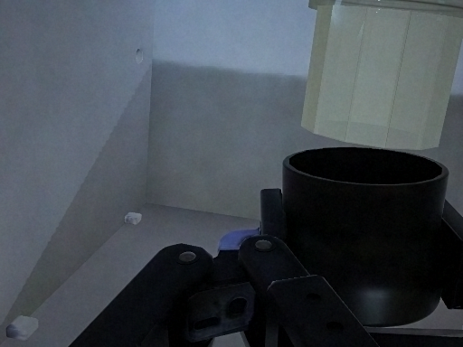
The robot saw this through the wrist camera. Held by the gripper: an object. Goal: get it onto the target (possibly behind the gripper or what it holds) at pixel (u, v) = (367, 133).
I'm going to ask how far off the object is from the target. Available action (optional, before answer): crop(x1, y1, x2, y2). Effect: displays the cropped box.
crop(203, 80, 463, 340)
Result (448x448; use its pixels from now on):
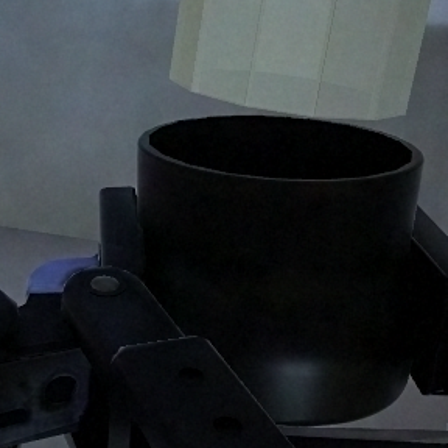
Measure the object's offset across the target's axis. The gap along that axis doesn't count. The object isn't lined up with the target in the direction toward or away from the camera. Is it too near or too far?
Too near
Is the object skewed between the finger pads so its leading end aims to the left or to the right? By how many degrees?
left, 0.3°
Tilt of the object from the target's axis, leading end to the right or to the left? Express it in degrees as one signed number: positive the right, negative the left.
-5.9
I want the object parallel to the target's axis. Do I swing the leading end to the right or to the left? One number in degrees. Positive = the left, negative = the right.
-5.9
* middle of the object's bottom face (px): [275, 142]
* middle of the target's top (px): [284, 91]
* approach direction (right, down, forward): [0.10, -0.95, -0.28]
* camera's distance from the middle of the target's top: 15.7 cm
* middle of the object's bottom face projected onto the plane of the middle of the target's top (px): [282, 103]
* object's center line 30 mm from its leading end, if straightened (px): [246, 302]
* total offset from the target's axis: 11.9 mm
